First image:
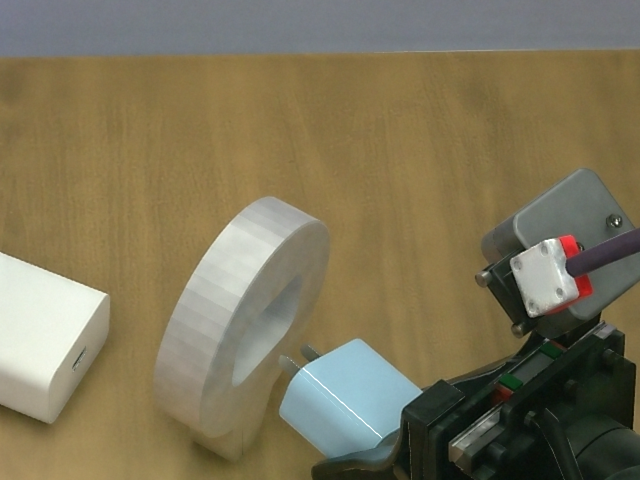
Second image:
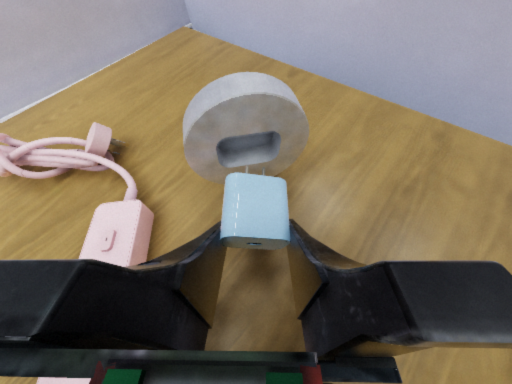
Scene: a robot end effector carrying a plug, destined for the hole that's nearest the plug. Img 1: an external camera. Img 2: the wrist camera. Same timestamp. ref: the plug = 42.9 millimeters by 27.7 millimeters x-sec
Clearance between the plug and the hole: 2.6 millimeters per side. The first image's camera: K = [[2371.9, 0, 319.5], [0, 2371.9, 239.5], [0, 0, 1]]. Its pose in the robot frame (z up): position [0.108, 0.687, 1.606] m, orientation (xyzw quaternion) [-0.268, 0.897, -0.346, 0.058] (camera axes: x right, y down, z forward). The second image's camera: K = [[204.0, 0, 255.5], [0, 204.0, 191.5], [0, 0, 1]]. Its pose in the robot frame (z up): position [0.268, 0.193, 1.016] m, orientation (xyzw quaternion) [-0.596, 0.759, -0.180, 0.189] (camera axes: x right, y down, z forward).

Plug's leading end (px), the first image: (291, 351)
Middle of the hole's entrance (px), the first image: (267, 330)
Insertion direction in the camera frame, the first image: [-0.85, -0.44, 0.29]
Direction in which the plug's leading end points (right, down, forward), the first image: [-0.71, -0.59, 0.40]
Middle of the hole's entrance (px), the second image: (249, 150)
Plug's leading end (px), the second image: (255, 166)
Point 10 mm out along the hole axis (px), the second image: (252, 160)
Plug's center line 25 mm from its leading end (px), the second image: (254, 196)
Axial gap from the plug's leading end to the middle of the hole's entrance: 0.010 m
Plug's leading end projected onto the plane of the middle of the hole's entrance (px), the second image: (252, 156)
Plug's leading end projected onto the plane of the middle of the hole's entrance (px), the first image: (268, 339)

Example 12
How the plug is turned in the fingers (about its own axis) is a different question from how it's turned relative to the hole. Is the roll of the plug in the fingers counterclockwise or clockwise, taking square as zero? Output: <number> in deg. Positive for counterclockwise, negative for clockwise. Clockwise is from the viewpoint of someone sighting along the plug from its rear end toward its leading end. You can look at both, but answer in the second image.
-14

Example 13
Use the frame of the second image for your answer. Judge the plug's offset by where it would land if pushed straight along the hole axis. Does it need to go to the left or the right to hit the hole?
left

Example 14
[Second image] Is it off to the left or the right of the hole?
right

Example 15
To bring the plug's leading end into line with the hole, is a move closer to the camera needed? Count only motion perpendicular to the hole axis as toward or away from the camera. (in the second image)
Yes

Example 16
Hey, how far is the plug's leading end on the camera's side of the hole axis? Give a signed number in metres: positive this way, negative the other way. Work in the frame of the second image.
-0.008

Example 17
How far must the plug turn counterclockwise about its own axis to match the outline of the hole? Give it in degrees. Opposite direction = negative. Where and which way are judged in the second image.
10

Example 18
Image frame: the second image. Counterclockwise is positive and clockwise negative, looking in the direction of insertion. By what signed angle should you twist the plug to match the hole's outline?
+10°
